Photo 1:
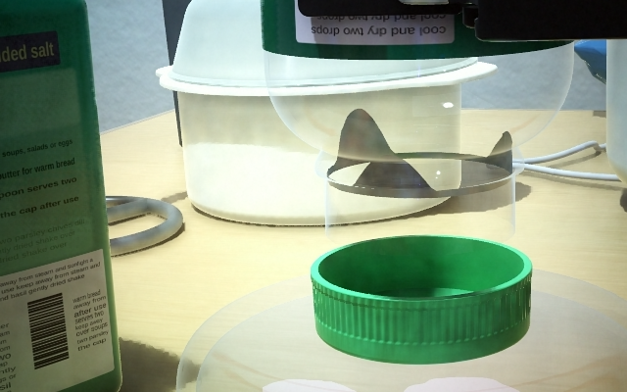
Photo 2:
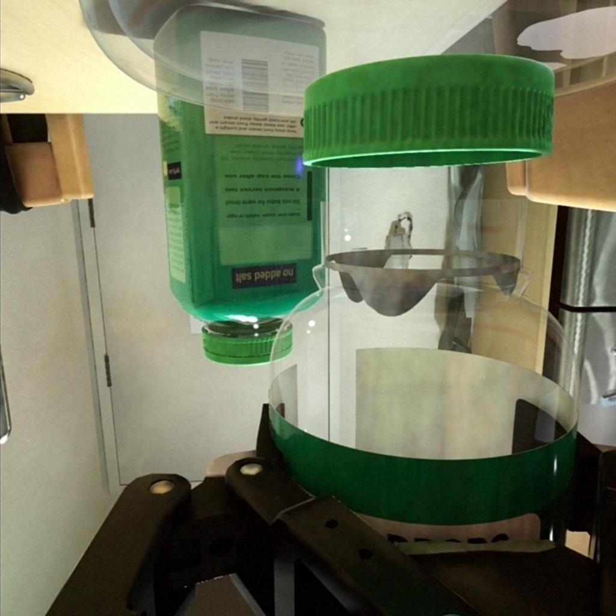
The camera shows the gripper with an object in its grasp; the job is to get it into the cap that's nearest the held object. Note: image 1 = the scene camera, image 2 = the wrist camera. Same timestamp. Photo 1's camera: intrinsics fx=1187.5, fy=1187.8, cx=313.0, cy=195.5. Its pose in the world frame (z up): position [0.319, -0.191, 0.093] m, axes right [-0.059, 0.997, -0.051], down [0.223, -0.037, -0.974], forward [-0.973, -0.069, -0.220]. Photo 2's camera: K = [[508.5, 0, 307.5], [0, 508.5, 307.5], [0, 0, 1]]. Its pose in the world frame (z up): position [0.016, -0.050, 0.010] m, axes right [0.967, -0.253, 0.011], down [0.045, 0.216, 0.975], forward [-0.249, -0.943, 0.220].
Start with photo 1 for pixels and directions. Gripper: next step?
It's lined up and straight, so guide it straight in.
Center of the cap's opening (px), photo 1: (420, 266)
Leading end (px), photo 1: (419, 229)
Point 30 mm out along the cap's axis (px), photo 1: (416, 157)
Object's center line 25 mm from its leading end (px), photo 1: (418, 138)
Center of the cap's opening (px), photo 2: (421, 158)
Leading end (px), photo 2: (419, 200)
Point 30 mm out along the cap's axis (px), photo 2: (416, 277)
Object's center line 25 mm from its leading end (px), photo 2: (417, 296)
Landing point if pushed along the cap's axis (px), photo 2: (421, 158)
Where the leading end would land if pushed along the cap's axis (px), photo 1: (420, 266)

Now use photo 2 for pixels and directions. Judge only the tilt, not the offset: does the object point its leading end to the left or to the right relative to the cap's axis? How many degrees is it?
0°
